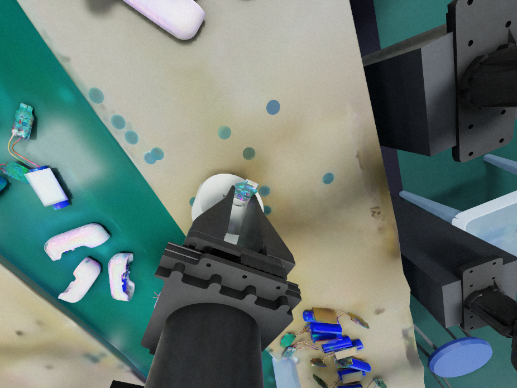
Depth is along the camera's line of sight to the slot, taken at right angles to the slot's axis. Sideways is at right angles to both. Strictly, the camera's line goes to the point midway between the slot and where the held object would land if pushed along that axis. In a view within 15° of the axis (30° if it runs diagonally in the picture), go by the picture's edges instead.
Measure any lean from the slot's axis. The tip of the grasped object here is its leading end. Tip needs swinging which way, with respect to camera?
Toward the camera.
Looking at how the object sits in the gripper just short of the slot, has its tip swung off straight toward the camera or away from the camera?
Its tip has swung 11° away from the camera.
